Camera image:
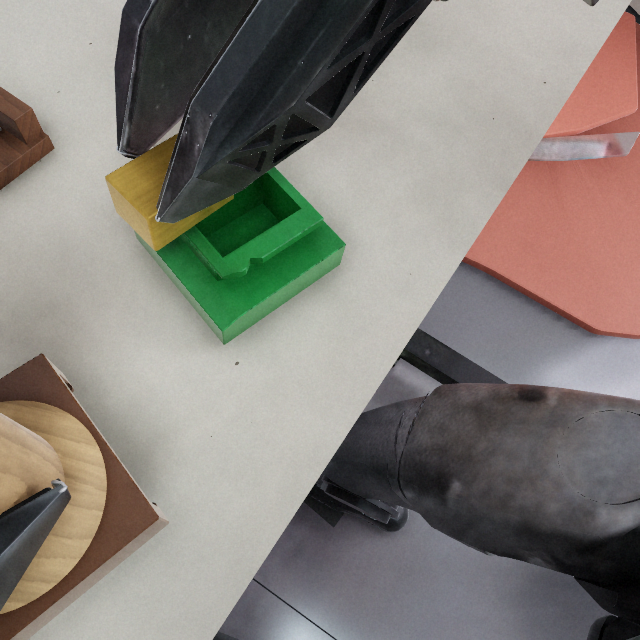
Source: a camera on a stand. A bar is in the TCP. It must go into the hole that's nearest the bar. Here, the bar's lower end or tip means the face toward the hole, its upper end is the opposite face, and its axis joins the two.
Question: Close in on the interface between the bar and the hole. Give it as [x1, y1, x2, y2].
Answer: [30, 60, 400, 430]
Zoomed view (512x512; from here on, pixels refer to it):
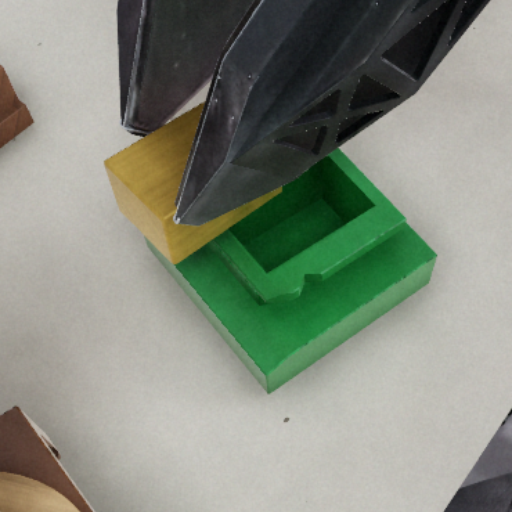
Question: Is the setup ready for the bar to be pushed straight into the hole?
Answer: Not yet. Turn the bar 5.3° clockwise, as seen from its upper end. Move the bar 0.0175 m right and 0.0025 m away from the camera. Then push it straight in.
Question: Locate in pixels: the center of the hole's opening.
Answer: [296, 209]
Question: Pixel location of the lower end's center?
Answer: [203, 201]
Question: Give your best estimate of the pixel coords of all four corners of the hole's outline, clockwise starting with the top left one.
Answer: [213, 212], [323, 149], [376, 205], [266, 274]
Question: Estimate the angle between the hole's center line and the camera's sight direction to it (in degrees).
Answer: 36.1
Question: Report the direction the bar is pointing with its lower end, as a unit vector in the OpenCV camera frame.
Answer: [-0.15, 0.41, 0.90]
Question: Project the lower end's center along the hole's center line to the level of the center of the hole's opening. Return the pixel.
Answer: [208, 226]
